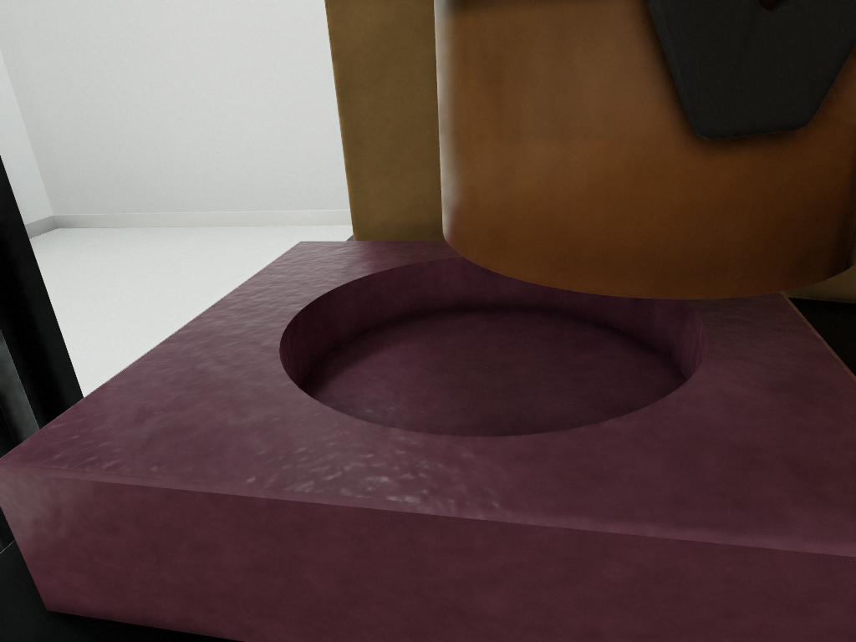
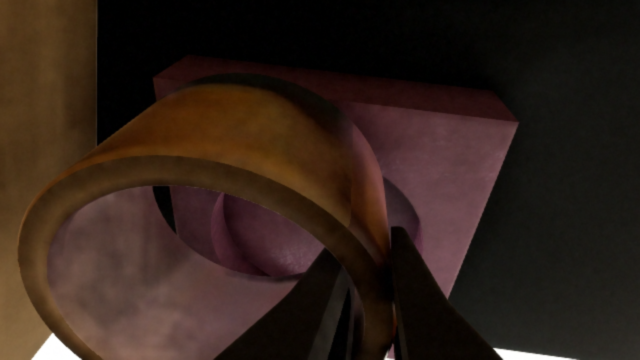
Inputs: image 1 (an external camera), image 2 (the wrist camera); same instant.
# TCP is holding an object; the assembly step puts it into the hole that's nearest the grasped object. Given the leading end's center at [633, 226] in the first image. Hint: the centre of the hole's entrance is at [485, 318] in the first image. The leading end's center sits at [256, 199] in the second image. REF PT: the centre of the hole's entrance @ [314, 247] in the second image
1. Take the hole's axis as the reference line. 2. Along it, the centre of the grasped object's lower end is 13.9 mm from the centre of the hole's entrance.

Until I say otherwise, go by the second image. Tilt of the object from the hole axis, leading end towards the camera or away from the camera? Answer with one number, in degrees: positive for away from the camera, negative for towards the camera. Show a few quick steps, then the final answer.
Leading end at [256, 199]
30 mm back along its center line: [229, 263]
If it were straight, that would be at [228, 264]
The difference has a component of 1.9 px towards the camera
At about 2.65 px/mm, that's 1.9 / 2.65 = 0.7 mm
Its tail end leans asin(0.7 / 30) = 1° that way, so its leading end points away from the camera
=> 1
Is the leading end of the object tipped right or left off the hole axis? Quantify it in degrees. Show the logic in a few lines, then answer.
Leading end at [256, 199]
30 mm back along its center line: [229, 263]
If it were straight, that would be at [228, 264]
The difference has a component of 1.2 px right
At about 3.84 px/mm, that's 1.2 / 3.84 = 0.3 mm
Its tail end leans asin(0.3 / 30) = 1° that way, so its leading end points left
=> Left, 1°
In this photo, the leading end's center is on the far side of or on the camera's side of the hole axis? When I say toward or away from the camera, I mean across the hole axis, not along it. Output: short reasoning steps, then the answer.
The second image: leading end at [256, 199], hole at [314, 247]
The first image: leading end at [633, 226], hole at [485, 318]
Let g be the gap along the axis, d the offset away from the second image's camera, and s the offset to the right in the second image
s ≈ -25.0 mm
In the second image it looks -12.1 mm out along the axis: 0.68 g + 0.73 d + 0.09 s = -12.1
In the first image it looks 32.8 mm across the axis (right is positive): -0.96 d - 0.3 s = 32.8
Solving: g = 13.8 mm, d = -26.4 mm
=> Camera's side
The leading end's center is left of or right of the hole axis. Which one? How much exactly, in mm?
Left, 25.0 mm
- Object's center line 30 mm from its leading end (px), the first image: [647, 79]
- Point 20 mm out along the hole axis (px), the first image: [482, 225]
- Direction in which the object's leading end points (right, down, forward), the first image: [0.05, 0.91, 0.42]
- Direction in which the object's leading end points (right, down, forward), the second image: [0.09, -0.52, 0.85]
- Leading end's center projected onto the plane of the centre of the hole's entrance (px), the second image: [265, 176]
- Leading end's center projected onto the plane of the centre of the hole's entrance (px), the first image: [628, 285]
